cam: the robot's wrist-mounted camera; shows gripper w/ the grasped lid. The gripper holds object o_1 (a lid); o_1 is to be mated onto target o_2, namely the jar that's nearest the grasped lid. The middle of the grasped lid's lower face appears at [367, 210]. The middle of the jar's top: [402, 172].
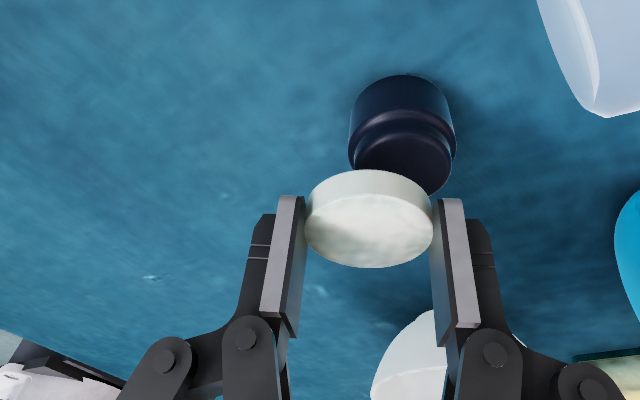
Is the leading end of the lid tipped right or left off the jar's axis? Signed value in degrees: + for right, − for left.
-0.1
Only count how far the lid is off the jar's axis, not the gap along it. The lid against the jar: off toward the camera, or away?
toward the camera
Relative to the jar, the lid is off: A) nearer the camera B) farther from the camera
A
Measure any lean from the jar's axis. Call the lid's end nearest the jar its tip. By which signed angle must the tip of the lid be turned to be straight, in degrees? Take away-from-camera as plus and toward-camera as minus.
+4.5°
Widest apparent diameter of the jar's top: 98 px
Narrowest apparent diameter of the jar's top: 70 px
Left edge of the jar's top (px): [353, 174]
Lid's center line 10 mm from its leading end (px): [367, 236]
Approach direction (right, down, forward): [0.10, -0.73, 0.68]
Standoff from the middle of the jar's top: 20 mm
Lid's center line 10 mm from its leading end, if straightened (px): [367, 234]
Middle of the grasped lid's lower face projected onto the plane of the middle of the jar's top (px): [368, 168]
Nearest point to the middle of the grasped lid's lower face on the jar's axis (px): [404, 215]
